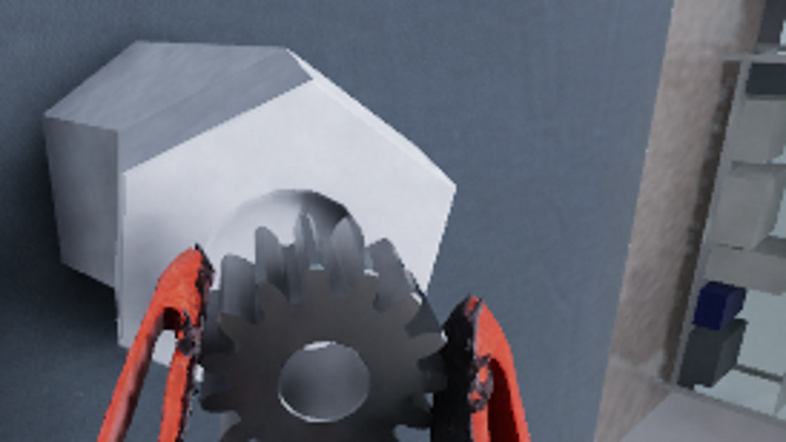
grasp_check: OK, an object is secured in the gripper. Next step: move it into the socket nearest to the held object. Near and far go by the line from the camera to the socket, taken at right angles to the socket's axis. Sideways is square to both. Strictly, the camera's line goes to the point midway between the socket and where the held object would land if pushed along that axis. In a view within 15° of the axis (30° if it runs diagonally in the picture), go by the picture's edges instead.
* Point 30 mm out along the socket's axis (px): (312, 333)
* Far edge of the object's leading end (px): (345, 398)
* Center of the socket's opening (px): (284, 268)
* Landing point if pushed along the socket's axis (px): (266, 215)
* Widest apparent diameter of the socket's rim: 171 px
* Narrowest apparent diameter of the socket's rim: 143 px
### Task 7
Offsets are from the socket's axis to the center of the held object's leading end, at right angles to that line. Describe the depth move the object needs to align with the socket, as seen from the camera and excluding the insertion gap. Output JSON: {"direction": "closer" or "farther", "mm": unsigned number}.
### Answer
{"direction": "farther", "mm": 16.6}
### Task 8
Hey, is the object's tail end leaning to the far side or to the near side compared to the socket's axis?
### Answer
Near side
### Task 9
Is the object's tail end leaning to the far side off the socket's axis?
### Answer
No
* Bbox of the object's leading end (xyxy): [205, 213, 417, 404]
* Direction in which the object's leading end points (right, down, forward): [-0.01, -0.45, 0.89]
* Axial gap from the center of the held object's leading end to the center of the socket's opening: 45.2 mm
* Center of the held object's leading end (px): (311, 314)
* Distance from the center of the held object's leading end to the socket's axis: 16.7 mm
